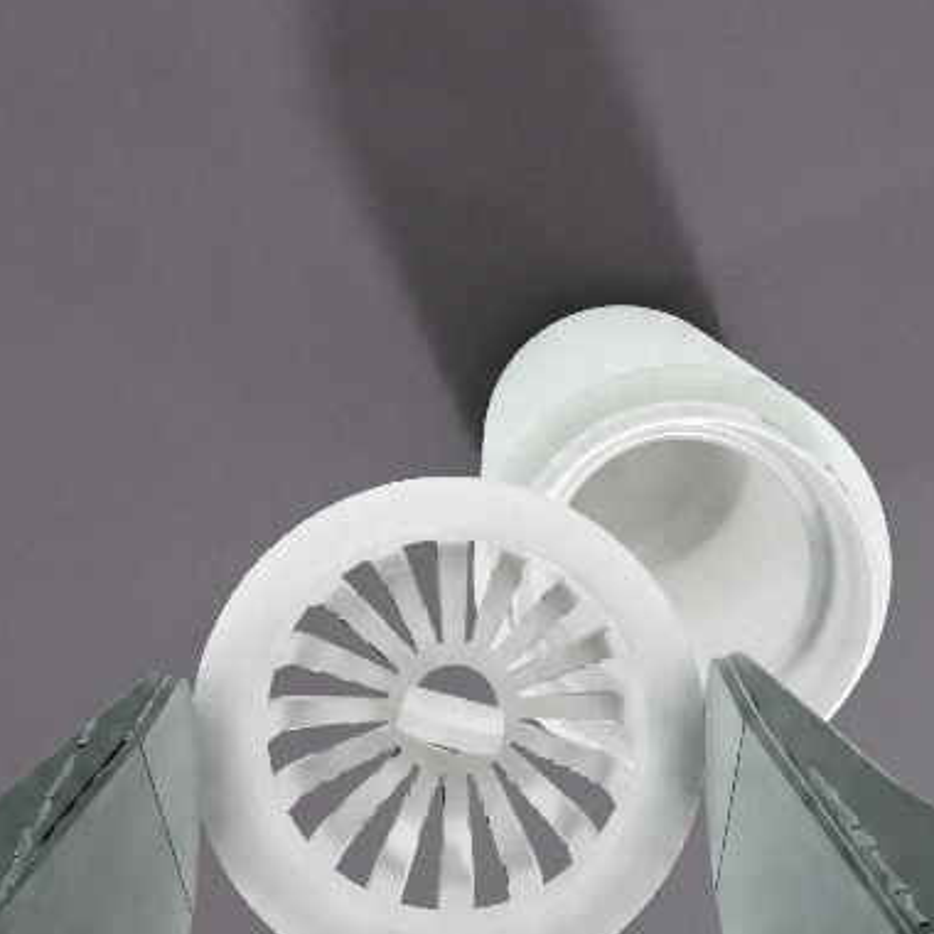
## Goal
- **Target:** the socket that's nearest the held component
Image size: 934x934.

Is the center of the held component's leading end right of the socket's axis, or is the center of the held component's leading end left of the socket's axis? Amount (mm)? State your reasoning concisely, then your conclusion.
Leading end at (454,706), socket at (694,598)
Gap along the axis ≈ 80.4 mm
Pushed straight in, it lands at (470,541)
Its miss has a component of 224.0 px left
Scale that way ≈ 7.4 px/mm
Offset = 224.0 / 7.4 = 30.3 mm
Final answer: Left, 30.3 mm
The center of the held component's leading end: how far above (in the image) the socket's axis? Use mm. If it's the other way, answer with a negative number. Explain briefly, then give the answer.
Leading end at (454,706), socket at (694,598)
Gap along the axis ≈ 80.4 mm
Pushed straight in, it lands at (470,541)
Its miss has a component of 57.3 px up in the image
Scale that way ≈ 7.29 px/mm
Offset = 57.3 / 7.29 = 7.9 mm
Final answer: 7.9
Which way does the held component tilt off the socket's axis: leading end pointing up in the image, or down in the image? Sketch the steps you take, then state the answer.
Leading end at (454,706)
10 mm back along its center line: (451,723)
If it were straight, that would be at (451,739)
The difference has a component of 15.3 px up in the image
At about 11.42 px/mm, that's 15.3 / 11.42 = 1.3 mm
Its back end leans asin(1.3 / 10) = 7° that way, so its leading end points down in the image
Final answer: Down
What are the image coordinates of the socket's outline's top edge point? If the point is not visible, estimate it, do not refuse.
(696,422)
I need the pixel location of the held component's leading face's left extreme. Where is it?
(285,707)
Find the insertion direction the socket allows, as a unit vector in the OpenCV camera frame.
[-0.01, -0.09, 1.00]
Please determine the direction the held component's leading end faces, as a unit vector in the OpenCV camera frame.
[-0.01, 0.04, 1.00]
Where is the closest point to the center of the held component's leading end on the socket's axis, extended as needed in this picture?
(785,789)
